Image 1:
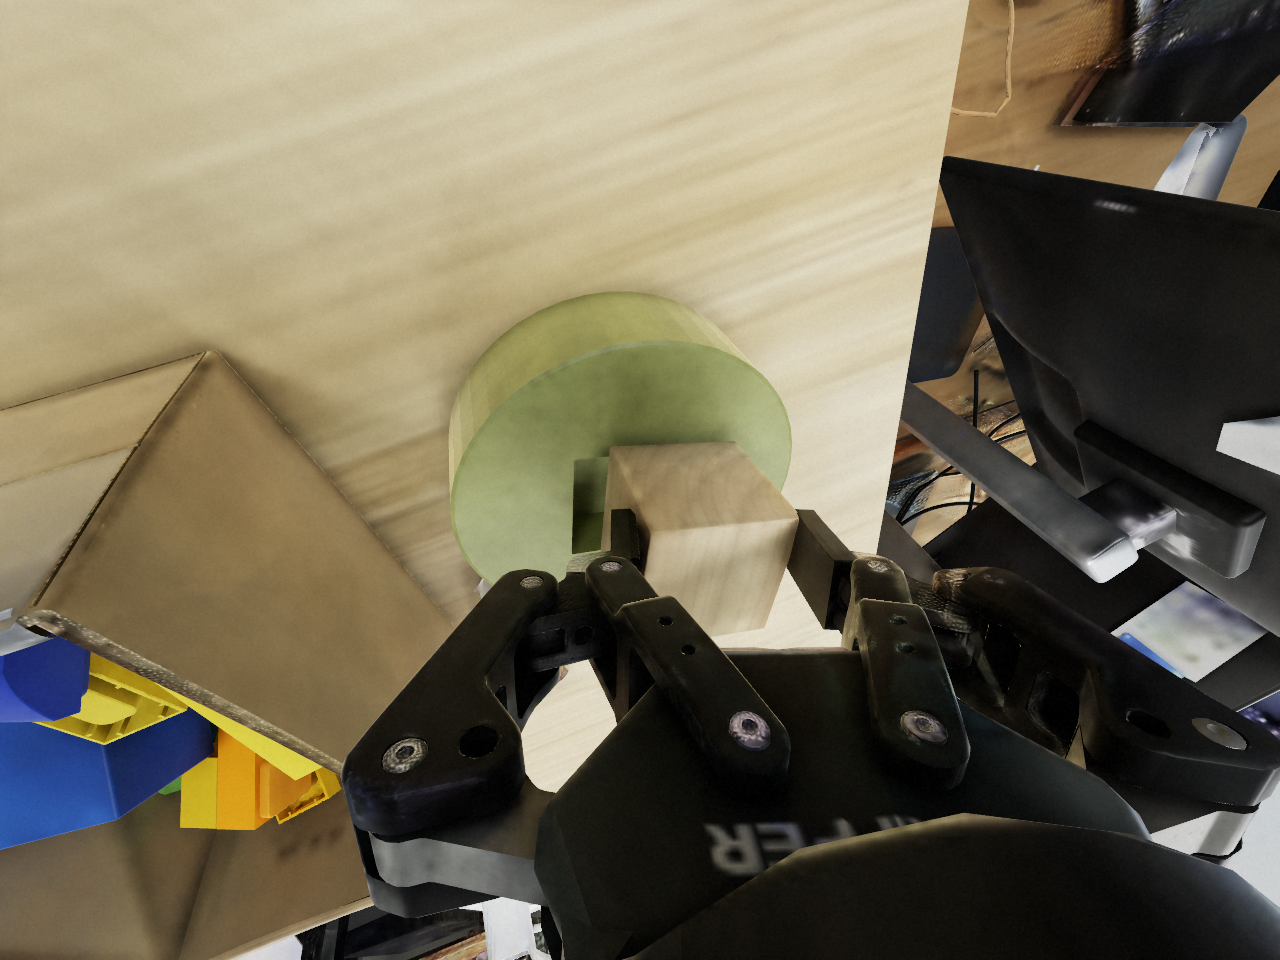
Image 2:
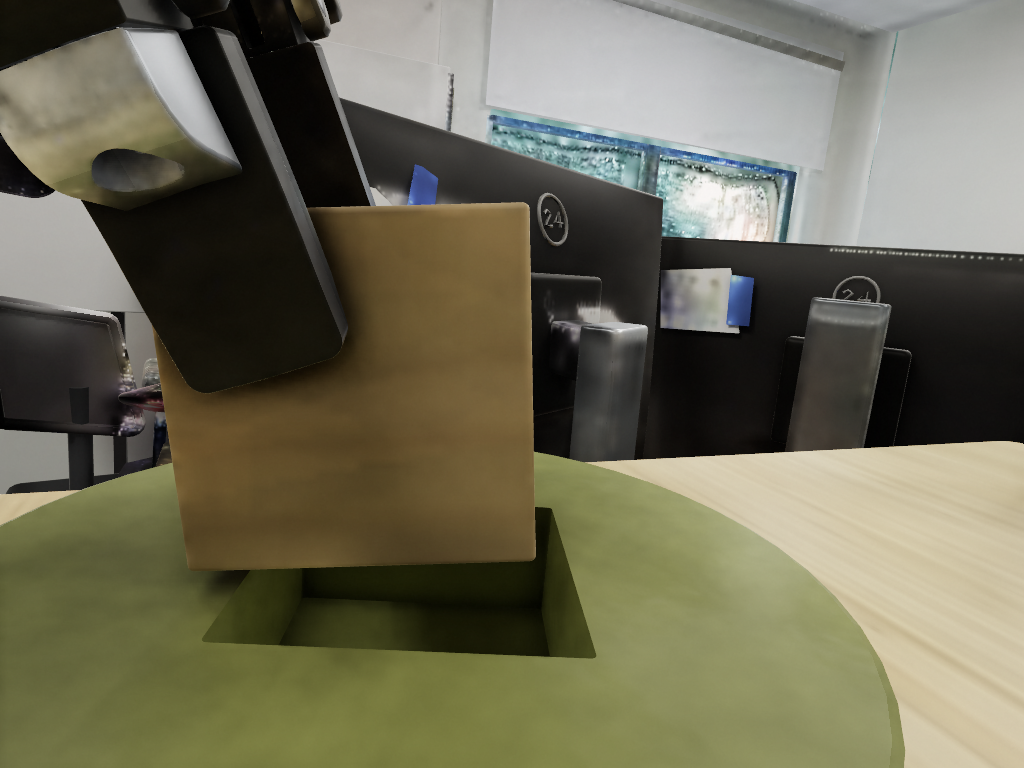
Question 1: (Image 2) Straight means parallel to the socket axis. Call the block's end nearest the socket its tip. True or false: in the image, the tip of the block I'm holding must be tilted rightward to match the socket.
False
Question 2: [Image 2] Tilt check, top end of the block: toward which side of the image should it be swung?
Right
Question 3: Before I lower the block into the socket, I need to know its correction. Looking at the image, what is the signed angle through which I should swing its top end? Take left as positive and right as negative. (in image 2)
-7°
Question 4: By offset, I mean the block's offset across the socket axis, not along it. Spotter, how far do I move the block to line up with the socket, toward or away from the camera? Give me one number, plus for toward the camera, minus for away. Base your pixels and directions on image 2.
+11.3 mm
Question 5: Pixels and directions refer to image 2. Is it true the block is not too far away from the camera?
No
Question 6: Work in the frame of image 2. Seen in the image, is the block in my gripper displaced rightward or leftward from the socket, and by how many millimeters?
Leftward, 5.6 mm
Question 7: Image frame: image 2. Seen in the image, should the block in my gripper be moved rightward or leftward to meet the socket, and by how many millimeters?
Rightward, 5.6 mm
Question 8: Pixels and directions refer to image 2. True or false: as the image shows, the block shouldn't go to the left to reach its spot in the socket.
True
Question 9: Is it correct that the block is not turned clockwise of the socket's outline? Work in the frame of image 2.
No
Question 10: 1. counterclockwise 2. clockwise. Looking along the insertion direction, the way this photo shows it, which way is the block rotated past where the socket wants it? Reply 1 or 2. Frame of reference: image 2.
2
